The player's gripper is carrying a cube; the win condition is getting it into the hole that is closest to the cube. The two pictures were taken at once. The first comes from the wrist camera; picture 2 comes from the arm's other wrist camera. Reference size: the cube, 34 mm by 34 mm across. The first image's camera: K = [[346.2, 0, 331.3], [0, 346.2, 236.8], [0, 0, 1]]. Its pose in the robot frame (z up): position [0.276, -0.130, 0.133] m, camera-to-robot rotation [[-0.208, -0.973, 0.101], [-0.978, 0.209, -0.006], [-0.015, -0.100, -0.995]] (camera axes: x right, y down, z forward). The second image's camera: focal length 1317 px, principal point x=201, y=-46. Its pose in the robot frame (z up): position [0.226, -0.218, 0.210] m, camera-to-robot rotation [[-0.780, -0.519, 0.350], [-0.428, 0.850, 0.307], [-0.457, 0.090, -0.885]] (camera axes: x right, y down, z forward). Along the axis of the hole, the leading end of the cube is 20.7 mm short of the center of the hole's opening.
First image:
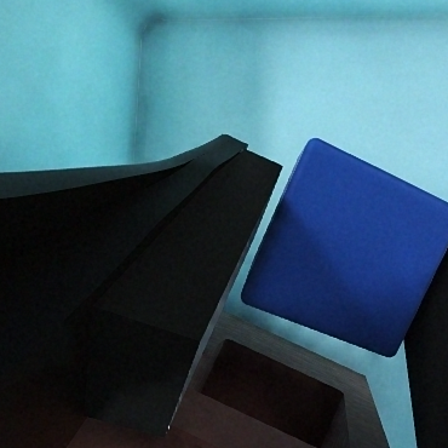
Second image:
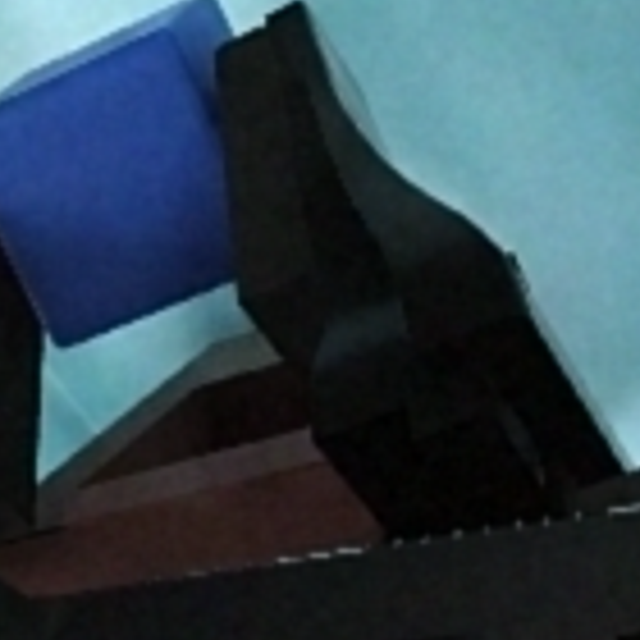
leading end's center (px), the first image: x=311, y=305
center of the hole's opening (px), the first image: x=275, y=386
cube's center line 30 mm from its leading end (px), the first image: x=363, y=192
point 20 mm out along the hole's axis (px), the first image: x=310, y=308
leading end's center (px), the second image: x=190, y=265
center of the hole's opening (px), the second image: x=245, y=404
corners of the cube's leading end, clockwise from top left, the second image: x=117, y=265, x=309, y=184, x=282, y=265, x=54, y=358
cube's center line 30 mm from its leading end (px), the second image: x=99, y=77
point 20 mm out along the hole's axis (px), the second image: x=192, y=270
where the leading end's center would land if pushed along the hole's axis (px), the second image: x=245, y=404
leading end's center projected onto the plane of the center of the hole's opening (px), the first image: x=275, y=386
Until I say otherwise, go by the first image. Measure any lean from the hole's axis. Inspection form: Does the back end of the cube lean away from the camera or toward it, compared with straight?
The back end leans 9° toward the camera.
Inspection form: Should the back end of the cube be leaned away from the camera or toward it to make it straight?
The back end should be leaned 9° away from the camera.
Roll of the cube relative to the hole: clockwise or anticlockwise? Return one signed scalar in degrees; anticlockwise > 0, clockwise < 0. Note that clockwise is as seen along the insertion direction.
+13
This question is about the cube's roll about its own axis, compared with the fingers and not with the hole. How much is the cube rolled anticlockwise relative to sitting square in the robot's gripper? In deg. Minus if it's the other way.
0
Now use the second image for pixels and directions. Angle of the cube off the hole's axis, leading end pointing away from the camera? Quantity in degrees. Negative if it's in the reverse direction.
+8
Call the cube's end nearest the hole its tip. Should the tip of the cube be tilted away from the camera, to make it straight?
No
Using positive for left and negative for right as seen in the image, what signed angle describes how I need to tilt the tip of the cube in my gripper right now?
4°
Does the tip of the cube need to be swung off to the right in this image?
No.
